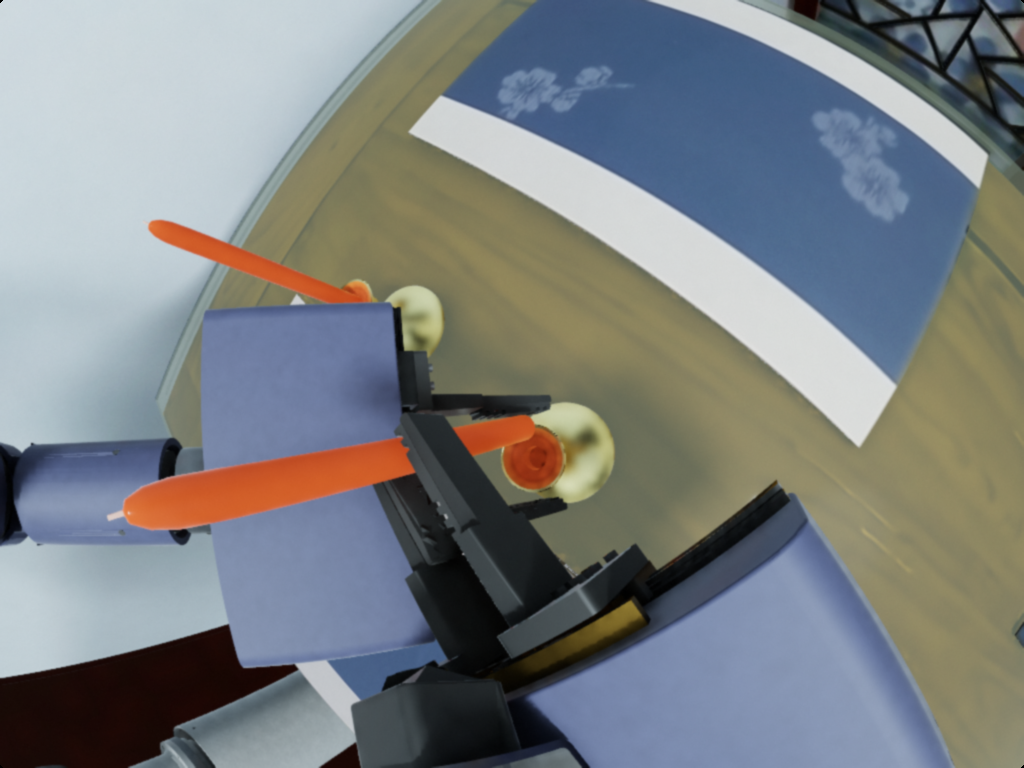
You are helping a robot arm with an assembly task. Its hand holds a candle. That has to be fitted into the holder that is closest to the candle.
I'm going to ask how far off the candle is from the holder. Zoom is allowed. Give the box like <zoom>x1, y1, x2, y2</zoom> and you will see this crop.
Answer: <zoom>410, 340, 640, 570</zoom>
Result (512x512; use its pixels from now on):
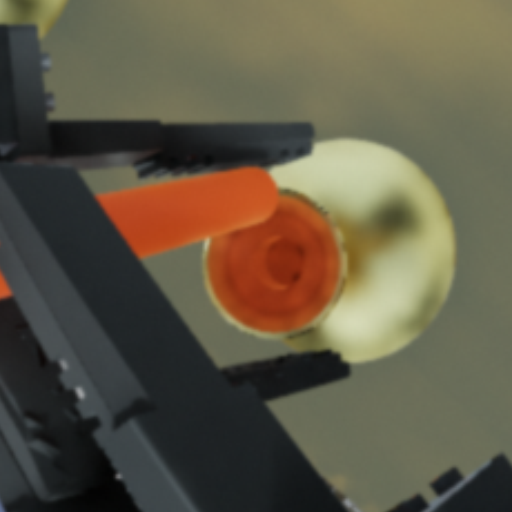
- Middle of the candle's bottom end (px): [254, 194]
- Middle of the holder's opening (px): [271, 264]
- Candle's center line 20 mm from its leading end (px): [209, 205]
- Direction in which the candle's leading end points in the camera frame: [0.45, -0.02, 0.89]
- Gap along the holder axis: 24.6 mm
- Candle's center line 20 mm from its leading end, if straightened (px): [219, 192]
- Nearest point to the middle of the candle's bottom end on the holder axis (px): [234, 270]
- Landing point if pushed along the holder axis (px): [289, 196]
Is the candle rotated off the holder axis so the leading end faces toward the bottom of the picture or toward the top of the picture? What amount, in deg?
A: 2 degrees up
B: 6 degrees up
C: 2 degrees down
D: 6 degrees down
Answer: B
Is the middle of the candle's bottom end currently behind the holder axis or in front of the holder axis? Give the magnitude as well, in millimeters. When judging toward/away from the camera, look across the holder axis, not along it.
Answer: 5.3 mm in front
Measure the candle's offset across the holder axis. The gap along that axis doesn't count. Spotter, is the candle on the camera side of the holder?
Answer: Yes
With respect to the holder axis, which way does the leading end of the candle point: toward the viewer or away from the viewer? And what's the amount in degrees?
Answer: 7 degrees toward
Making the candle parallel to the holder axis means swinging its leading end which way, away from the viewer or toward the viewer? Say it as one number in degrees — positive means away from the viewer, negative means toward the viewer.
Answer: 7
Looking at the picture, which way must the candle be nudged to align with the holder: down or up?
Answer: Down
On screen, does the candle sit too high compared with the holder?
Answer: Yes
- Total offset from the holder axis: 16.2 mm
